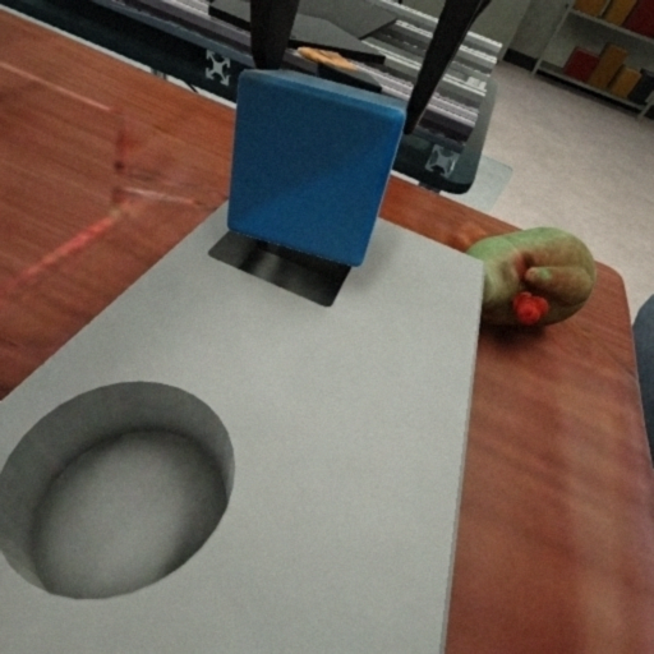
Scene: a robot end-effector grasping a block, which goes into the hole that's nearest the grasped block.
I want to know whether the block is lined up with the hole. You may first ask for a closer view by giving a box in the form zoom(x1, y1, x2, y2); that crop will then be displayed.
zoom(150, 40, 510, 400)
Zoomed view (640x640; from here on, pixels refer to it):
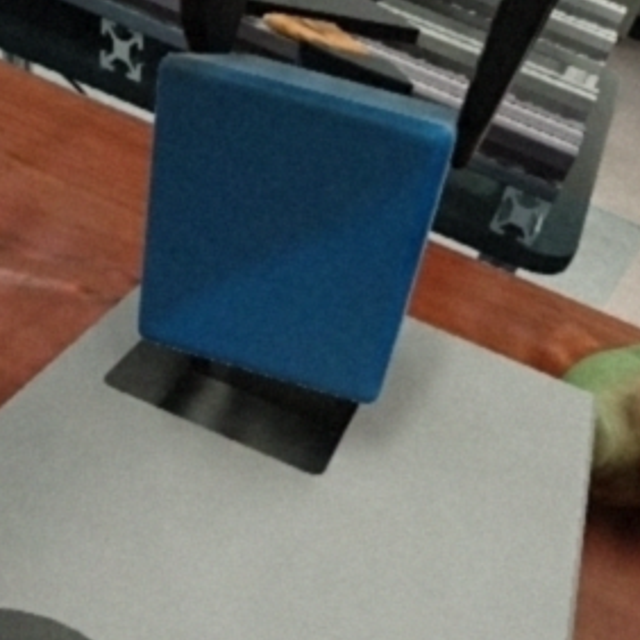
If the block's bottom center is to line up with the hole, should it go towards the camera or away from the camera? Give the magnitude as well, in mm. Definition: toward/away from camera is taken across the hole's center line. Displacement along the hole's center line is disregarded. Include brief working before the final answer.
Bottom at (282, 335), hole at (255, 366)
Gap along the axis ≈ 5.9 mm
Pushed straight in, it lands at (273, 368)
Its miss has a component of 3.0 px away from the camera
Scale that way ≈ 4.21 px/mm
Offset = 3.0 / 4.21 = 0.7 mm
So: Towards, 0.7 mm
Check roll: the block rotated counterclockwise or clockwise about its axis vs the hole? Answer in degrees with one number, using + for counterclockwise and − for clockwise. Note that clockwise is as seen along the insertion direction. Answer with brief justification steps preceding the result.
Across its bottom, its midline runs from (177, 304) to (389, 366)
Matched to the hole, that would run from (180, 302) to (387, 369)
So it's rolled about 5° counterclockwise
So: 5
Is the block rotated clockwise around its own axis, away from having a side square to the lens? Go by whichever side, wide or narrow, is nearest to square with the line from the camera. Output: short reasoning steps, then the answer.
Across its bottom, its midline runs from (177, 304) to (389, 366)
Square to the camera, that would run from (172, 310) to (389, 359)
So it's rolled about 10° clockwise
So: Yes
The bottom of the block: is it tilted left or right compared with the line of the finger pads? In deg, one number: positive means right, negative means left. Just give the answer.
4
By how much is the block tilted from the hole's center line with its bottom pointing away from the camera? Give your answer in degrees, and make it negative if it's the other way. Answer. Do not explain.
-13
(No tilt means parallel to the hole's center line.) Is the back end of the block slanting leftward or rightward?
It slants leftward.
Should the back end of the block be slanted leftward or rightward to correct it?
It should be slanted rightward.
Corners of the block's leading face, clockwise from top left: (132, 340), (212, 277), (400, 330), (374, 411)
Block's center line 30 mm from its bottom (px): (330, 94)
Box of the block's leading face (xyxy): [132, 277, 400, 411]
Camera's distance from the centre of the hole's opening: 10.8 cm
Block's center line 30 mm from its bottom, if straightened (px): (340, 111)
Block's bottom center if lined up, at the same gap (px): (263, 333)
